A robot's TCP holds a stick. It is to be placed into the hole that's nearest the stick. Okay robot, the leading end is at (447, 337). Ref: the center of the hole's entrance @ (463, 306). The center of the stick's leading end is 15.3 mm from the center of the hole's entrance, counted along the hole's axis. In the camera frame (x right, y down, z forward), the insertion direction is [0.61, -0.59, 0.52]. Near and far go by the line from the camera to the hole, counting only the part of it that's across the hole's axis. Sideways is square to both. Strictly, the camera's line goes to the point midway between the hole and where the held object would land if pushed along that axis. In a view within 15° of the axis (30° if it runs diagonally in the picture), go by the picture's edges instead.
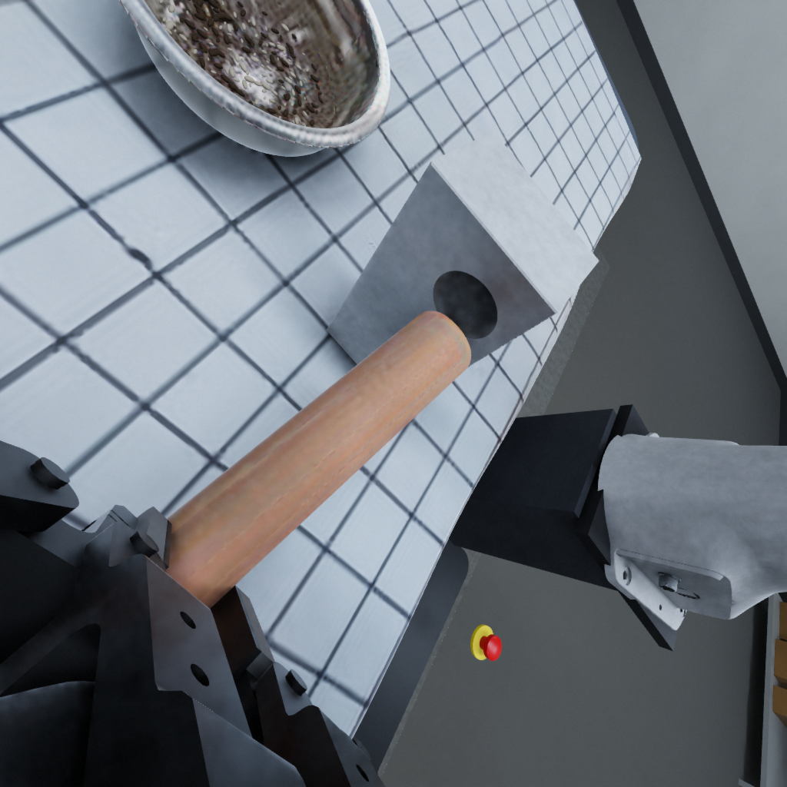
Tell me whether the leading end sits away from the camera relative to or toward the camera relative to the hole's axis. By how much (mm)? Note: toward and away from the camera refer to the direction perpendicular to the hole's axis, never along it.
2.4 mm away
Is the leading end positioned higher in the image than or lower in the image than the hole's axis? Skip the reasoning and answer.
Lower
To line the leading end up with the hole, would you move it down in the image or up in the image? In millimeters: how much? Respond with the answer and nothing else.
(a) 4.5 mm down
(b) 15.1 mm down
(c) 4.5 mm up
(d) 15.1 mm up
c
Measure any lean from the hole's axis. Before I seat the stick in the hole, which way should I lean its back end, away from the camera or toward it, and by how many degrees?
Toward the camera, by 12 degrees.
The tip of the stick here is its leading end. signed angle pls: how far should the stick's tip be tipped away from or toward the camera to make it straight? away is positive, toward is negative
+12°
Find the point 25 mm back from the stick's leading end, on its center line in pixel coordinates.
(402, 376)
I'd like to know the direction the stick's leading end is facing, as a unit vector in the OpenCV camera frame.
[0.71, -0.62, 0.34]
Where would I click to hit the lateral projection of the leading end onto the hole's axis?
(443, 325)
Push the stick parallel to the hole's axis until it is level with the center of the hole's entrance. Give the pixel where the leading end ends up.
(468, 317)
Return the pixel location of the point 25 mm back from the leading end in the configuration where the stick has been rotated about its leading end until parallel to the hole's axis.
(409, 373)
